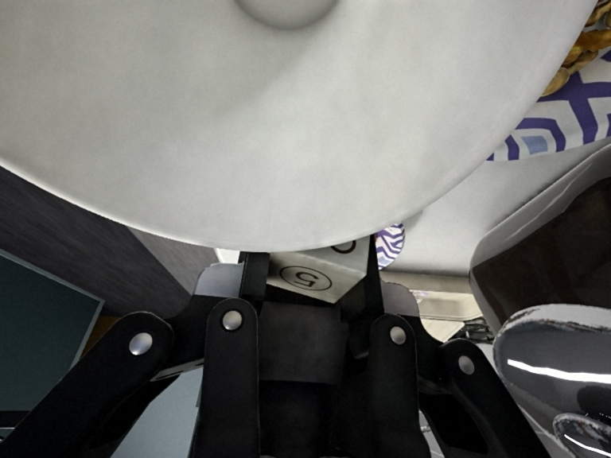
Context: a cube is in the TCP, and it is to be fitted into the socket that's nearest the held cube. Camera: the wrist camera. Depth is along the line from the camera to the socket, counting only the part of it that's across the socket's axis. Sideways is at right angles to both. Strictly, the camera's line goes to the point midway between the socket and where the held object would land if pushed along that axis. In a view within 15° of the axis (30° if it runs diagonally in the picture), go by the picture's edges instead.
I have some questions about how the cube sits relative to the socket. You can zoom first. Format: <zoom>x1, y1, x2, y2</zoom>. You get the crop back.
<zoom>230, 190, 400, 360</zoom>
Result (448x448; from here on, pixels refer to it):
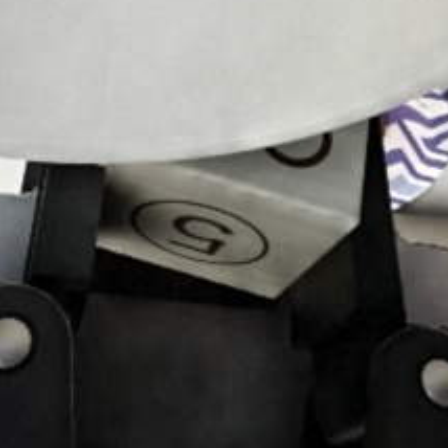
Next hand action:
Turn the cube 10.4 degrees anticlockwise, as seen from its rear end. Then slide it straight in.
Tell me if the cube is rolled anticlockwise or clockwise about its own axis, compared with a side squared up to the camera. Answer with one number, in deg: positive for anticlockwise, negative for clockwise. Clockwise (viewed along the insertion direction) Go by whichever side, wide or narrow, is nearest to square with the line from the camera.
11.5
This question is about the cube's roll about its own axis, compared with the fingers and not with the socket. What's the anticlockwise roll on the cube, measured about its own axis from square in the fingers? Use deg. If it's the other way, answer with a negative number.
-10.3
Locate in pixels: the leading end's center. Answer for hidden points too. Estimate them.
(199, 180)
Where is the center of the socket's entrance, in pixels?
(187, 208)
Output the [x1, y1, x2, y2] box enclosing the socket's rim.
[81, 115, 278, 311]
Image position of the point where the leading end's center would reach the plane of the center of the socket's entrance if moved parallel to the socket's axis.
(186, 206)
